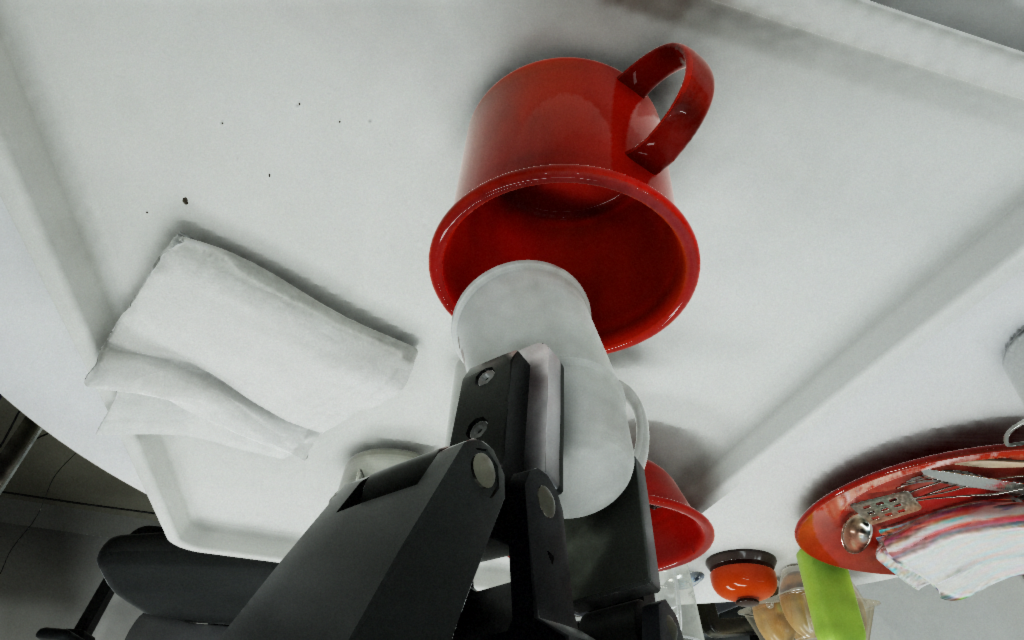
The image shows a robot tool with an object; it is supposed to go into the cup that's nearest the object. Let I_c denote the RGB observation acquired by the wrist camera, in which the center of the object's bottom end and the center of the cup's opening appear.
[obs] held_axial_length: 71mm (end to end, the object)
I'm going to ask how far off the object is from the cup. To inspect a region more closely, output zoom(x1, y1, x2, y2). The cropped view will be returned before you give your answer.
zoom(240, 10, 870, 640)
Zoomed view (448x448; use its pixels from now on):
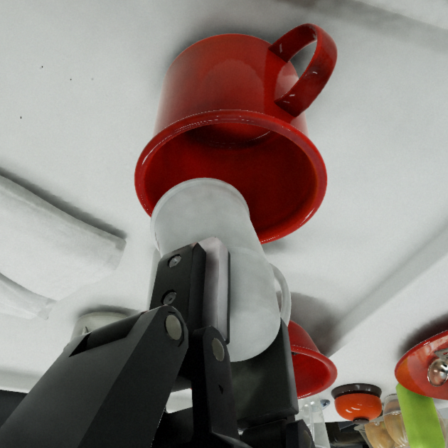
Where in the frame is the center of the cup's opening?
(228, 193)
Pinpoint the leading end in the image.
(200, 222)
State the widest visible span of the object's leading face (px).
100 px
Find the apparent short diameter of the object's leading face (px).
84 px
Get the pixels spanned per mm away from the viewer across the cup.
1.4
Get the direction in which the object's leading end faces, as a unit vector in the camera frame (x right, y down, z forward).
[-0.17, -0.50, 0.85]
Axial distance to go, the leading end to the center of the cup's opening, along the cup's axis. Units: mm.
18.6 mm
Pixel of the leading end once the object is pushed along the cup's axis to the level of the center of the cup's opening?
(201, 193)
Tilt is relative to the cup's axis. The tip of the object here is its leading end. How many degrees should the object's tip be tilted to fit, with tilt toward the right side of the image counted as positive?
13°
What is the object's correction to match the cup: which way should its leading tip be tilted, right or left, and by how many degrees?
Right, 13 degrees
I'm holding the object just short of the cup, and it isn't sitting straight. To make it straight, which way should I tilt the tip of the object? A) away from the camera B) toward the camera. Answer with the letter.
B
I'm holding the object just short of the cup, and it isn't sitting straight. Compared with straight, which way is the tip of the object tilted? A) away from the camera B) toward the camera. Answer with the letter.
A
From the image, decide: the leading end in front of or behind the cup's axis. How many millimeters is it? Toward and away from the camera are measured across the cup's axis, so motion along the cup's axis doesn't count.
behind, 0.3 mm
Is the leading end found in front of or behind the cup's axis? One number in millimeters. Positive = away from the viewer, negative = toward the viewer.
+0.3
